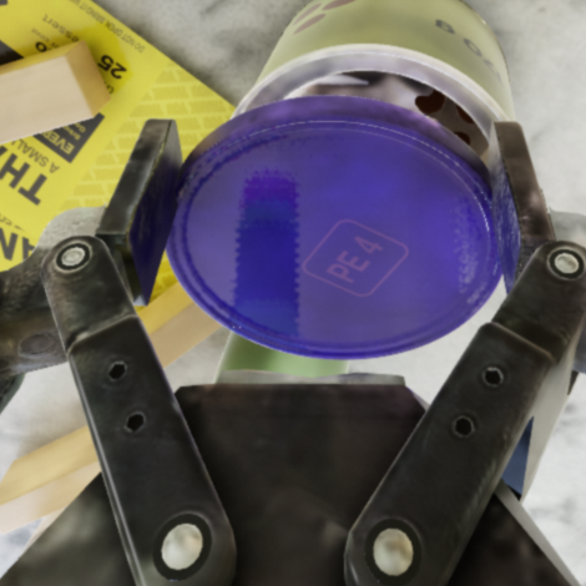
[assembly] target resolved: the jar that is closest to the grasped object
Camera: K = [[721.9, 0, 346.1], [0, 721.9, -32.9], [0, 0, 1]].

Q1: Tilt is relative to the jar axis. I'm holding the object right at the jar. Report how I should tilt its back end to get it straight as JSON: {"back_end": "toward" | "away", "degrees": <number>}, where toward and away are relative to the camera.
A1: {"back_end": "toward", "degrees": 10}
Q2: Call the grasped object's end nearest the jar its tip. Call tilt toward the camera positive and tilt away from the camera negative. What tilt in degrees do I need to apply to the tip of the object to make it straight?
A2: -10°
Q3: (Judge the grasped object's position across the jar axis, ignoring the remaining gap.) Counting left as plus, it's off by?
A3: 6.8 mm
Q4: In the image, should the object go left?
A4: No
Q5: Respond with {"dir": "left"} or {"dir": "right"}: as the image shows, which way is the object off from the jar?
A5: {"dir": "left"}
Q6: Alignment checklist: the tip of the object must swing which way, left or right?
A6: right
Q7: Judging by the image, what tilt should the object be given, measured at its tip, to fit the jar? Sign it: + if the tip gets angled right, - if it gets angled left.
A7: 7°
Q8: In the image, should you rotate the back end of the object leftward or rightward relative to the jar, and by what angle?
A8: Leftward, 7°
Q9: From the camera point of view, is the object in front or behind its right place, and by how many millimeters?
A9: Behind, 5.4 mm
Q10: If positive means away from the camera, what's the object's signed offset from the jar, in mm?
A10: +5.4 mm
